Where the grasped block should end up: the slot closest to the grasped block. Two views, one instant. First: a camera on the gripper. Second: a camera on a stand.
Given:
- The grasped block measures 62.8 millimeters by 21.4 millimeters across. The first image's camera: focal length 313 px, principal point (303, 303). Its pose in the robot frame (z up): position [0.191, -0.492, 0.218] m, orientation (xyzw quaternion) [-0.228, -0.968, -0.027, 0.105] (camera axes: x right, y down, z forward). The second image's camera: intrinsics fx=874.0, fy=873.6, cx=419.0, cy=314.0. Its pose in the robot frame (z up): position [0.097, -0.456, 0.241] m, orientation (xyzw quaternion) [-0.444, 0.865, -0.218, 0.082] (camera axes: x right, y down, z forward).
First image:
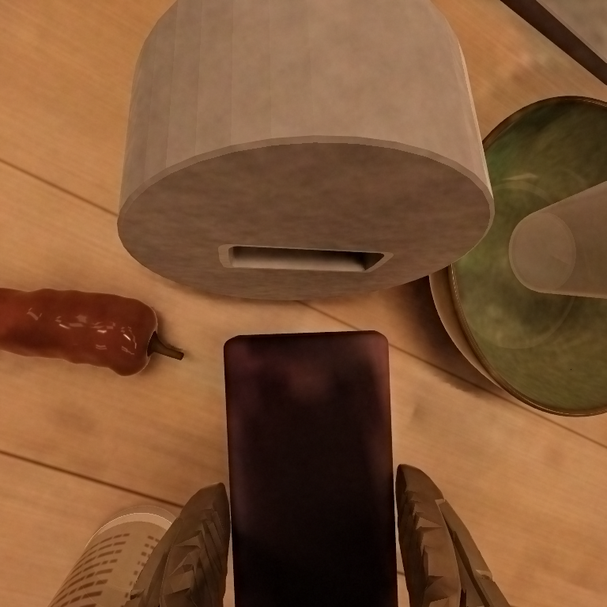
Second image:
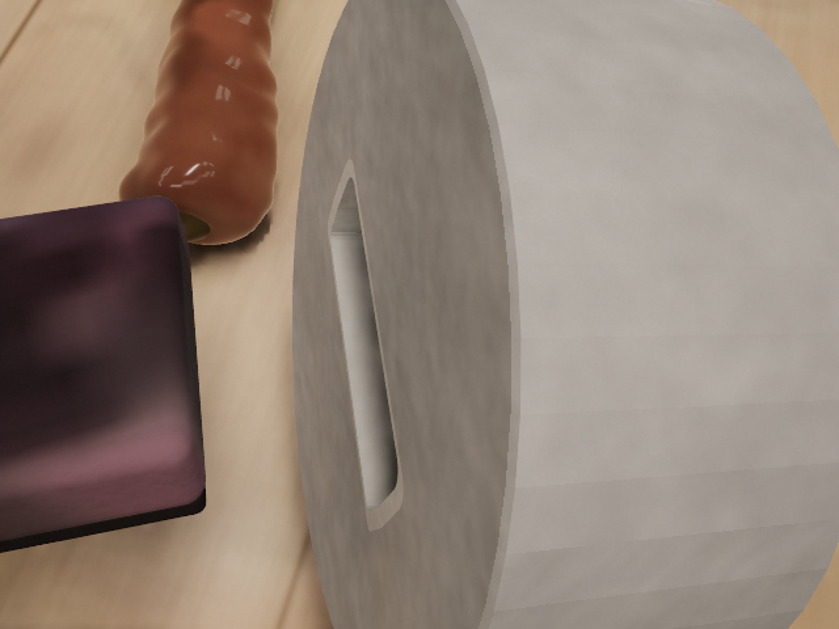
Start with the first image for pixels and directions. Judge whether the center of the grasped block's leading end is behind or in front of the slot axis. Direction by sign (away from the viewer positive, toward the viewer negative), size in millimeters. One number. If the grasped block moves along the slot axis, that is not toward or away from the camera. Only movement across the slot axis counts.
2
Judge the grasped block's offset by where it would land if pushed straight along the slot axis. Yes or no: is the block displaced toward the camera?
No
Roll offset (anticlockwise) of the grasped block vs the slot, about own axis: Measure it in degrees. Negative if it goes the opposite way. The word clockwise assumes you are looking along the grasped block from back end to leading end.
15.4
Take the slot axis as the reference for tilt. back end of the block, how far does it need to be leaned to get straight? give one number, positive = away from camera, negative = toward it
-14.5°
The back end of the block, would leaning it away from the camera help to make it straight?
No
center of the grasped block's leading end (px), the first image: (305, 333)
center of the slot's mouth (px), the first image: (306, 260)
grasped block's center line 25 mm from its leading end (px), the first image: (307, 395)
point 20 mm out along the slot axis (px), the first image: (308, 306)
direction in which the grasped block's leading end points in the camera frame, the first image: [-0.04, -1.00, -0.01]
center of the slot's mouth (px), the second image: (360, 338)
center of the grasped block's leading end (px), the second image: (193, 339)
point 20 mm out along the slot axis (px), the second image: (254, 340)
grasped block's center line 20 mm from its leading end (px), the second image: (80, 359)
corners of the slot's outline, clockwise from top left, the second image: (352, 168), (400, 482), (368, 518), (329, 230)
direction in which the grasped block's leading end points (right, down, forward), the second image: [0.98, -0.17, 0.14]
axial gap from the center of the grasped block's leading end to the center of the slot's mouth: 31 mm
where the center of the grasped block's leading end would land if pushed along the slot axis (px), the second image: (356, 337)
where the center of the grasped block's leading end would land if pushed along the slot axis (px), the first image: (302, 261)
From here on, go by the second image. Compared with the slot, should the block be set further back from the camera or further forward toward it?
Further forward
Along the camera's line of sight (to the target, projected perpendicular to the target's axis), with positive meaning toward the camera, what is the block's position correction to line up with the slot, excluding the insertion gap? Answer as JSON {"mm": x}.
{"mm": 2}
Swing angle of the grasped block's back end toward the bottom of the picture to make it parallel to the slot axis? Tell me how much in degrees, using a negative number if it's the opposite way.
-9.0
